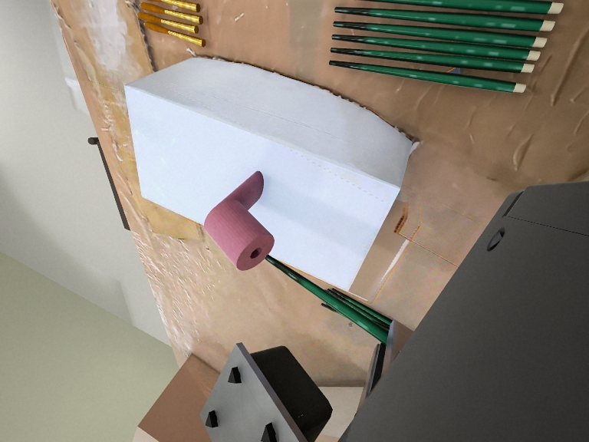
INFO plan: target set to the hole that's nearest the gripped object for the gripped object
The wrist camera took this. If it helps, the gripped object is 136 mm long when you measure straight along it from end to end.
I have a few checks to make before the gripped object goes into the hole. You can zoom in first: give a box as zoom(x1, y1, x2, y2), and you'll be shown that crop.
zoom(210, 220, 310, 320)
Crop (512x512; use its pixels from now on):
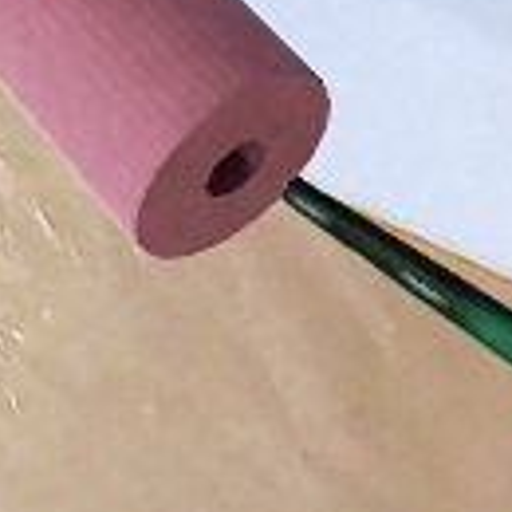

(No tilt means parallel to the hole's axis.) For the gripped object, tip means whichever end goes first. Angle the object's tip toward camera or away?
away

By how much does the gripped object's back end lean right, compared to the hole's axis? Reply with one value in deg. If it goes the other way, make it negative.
12

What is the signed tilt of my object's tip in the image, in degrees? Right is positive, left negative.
-12°

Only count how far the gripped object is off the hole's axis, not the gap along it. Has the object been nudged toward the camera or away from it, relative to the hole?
Toward it

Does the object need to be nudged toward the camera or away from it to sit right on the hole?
Away from it

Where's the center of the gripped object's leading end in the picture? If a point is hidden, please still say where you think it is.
(284, 184)

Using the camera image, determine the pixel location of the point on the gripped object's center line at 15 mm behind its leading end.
(390, 256)

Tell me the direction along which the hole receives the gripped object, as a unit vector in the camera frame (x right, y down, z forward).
[-0.66, -0.61, 0.44]

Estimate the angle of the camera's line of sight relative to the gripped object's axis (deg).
71

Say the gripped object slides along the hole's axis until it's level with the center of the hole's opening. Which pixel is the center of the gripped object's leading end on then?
(246, 144)

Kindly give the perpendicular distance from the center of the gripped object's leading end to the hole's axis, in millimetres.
4
